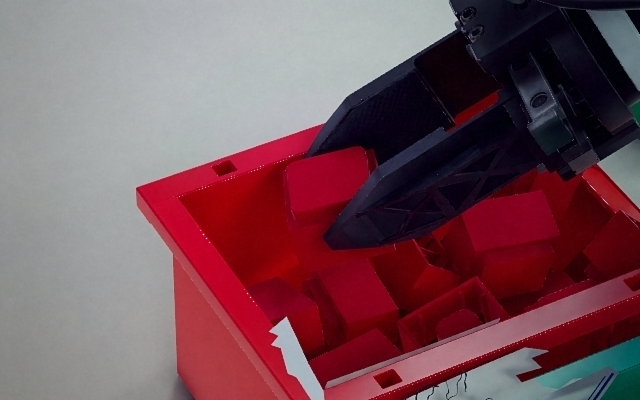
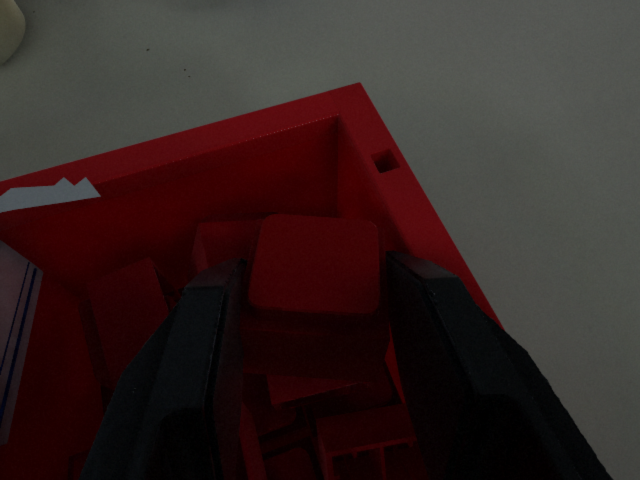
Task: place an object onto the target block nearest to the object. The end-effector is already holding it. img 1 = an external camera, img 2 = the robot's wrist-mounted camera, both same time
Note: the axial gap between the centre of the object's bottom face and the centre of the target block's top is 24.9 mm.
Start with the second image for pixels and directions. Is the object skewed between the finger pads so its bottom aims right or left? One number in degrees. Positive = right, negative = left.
0
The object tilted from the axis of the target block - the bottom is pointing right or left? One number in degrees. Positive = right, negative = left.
-4
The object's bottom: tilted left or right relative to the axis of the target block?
Left
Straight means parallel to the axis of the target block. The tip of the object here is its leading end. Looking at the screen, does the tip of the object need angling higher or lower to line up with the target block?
Higher
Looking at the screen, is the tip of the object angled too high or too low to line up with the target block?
Too low
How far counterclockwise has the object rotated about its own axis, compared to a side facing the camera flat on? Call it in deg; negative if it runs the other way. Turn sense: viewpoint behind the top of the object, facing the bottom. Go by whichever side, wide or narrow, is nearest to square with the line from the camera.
-2
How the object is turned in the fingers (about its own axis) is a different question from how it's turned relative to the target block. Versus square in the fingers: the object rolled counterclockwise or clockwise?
Clockwise
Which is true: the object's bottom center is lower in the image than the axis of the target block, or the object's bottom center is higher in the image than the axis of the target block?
Higher
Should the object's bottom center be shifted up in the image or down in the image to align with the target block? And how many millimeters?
Down, 4 mm
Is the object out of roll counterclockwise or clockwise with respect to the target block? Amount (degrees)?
Clockwise, 17 degrees
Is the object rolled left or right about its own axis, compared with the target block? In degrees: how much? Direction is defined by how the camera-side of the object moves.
Left, 17 degrees
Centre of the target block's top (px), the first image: (354, 286)
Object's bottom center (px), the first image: (344, 232)
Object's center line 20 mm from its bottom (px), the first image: (330, 186)
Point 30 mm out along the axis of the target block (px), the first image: (356, 219)
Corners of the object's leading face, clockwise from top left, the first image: (295, 213), (385, 191), (395, 251), (302, 274)
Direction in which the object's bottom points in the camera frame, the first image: [0.24, 0.74, 0.63]
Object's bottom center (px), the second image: (314, 319)
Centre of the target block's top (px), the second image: (316, 358)
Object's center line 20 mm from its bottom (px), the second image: (316, 268)
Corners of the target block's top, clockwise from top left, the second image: (259, 340), (358, 316), (377, 378), (270, 405)
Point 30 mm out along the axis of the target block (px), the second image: (312, 327)
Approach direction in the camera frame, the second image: [0.03, 0.48, 0.87]
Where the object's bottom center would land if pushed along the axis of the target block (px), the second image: (317, 346)
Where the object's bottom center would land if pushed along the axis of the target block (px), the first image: (343, 287)
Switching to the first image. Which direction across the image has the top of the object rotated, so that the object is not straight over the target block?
Left
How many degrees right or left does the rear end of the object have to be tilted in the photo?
14° right.
